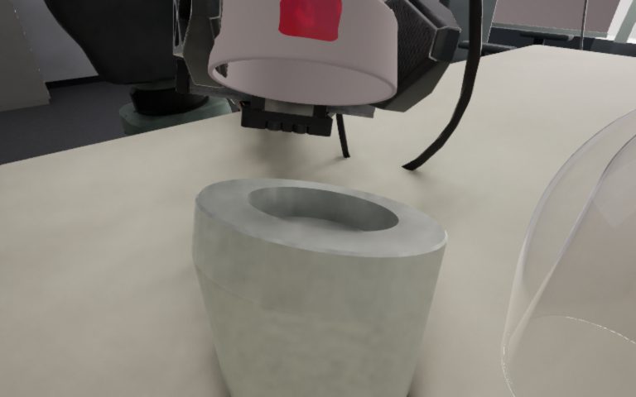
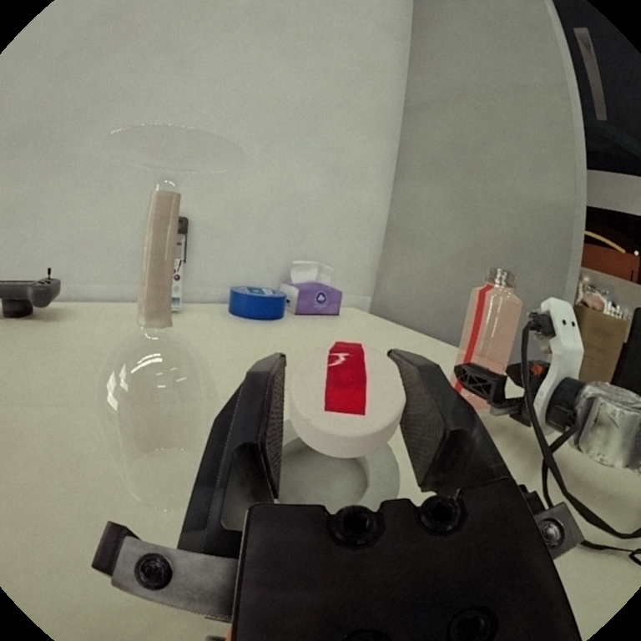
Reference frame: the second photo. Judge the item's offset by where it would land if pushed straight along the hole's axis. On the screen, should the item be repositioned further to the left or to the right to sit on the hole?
It should be repositioned further to the left.
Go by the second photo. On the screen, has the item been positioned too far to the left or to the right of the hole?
It has been positioned too far to the right.
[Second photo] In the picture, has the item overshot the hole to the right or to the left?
It has overshot to the right.
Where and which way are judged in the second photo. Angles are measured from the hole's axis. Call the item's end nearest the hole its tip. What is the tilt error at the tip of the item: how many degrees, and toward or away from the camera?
8.7° away from the camera
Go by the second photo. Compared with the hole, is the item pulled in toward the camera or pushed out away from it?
Pushed out
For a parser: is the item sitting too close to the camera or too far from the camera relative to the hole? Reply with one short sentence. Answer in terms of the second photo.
It is too far from the camera.
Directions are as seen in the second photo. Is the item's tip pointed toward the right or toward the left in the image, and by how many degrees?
Toward the left, 2.6°
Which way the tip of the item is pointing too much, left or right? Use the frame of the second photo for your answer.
It points too much to the left.
